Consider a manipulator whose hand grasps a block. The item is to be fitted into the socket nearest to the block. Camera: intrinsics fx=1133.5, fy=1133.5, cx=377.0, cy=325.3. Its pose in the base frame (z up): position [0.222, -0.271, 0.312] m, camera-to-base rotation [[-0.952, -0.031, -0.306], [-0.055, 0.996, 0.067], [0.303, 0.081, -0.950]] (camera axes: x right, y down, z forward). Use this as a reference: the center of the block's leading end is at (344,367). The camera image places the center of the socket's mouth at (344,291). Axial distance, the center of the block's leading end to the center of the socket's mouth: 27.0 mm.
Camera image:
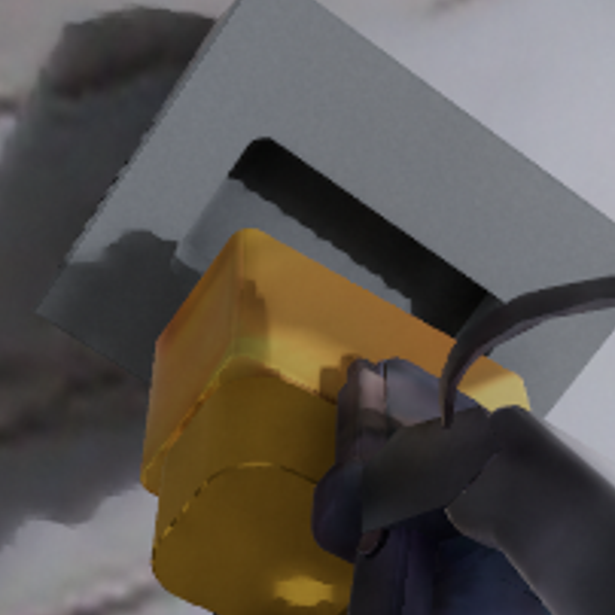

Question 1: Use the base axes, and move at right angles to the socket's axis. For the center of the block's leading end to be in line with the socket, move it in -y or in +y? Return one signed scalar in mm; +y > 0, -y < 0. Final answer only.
-7.5
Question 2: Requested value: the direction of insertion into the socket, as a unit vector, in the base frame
[-0.23, -0.21, -0.95]
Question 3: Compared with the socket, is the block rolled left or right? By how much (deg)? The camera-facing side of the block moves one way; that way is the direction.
2° left
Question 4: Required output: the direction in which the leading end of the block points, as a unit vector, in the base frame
[-0.17, -0.49, -0.85]
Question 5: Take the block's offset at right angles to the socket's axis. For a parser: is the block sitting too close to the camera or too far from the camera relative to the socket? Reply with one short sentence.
It is too far from the camera.
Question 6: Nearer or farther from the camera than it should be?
farther
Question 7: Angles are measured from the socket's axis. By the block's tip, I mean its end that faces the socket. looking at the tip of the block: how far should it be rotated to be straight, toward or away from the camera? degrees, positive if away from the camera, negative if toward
+18°
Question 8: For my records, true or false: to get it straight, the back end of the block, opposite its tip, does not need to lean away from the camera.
True
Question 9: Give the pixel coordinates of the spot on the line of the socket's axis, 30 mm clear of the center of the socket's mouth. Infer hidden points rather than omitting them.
(349,332)
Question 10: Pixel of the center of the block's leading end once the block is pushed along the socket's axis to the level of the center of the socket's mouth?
(340,326)
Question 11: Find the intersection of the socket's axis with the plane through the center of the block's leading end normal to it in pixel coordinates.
(349,327)
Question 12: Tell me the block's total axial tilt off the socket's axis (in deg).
18
